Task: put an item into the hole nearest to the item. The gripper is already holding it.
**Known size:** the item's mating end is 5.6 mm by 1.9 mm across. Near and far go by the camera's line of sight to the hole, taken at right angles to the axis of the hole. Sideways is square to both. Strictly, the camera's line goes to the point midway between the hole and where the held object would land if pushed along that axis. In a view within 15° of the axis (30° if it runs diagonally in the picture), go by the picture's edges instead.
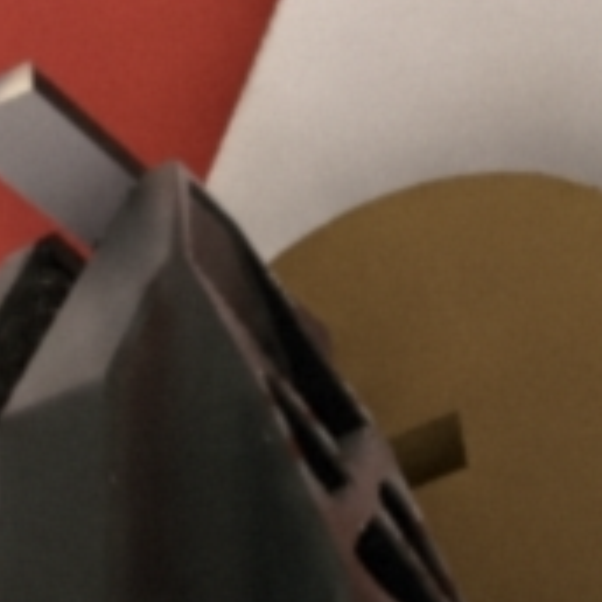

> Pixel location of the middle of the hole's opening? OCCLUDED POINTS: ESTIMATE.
[406, 461]
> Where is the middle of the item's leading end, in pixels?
[299, 357]
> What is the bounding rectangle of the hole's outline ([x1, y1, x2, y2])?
[345, 409, 468, 513]
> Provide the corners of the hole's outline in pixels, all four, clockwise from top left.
[345, 456], [458, 409], [468, 467], [353, 513]
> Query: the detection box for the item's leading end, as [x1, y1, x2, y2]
[266, 329, 332, 385]
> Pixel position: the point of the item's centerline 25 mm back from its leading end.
[56, 148]
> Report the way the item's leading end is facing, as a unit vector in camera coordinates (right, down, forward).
[0.56, 0.58, 0.59]
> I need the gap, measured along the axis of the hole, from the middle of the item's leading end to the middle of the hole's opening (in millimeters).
14 mm
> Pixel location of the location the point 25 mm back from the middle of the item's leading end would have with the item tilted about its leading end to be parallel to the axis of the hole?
[83, 124]
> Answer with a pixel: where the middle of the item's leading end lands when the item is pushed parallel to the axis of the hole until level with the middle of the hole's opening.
[403, 469]
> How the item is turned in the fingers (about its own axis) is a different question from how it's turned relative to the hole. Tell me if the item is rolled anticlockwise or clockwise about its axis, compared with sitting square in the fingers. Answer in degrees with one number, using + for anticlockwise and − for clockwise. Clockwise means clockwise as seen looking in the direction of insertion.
-2
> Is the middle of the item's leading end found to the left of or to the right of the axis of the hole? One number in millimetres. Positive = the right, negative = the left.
0
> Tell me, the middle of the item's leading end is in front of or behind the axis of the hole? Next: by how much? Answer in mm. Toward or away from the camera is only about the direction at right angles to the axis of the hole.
0 mm
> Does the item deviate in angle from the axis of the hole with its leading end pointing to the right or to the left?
Right
